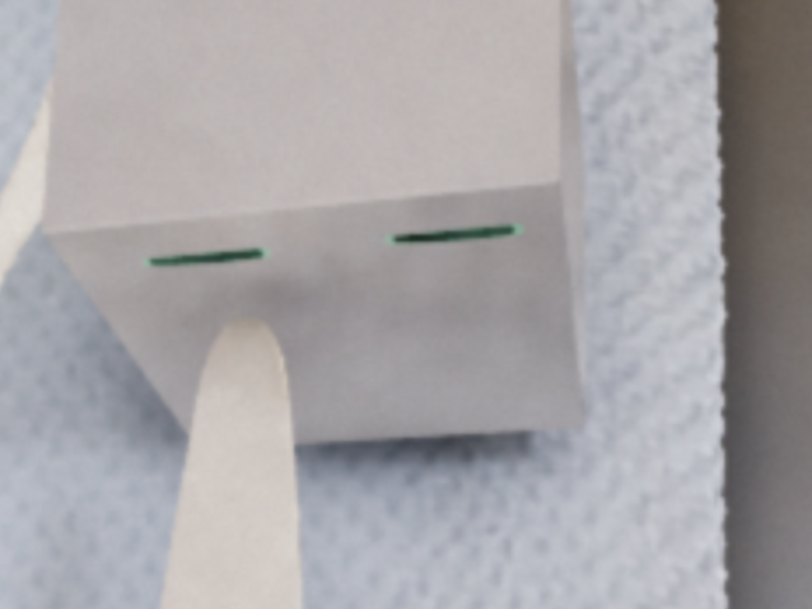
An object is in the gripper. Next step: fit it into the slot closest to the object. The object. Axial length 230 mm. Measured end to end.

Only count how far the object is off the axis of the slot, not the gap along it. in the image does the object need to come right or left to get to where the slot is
left
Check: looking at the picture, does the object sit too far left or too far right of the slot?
Too far right
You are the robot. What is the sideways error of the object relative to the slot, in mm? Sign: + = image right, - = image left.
+5 mm
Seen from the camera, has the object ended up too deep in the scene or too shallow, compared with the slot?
Too deep
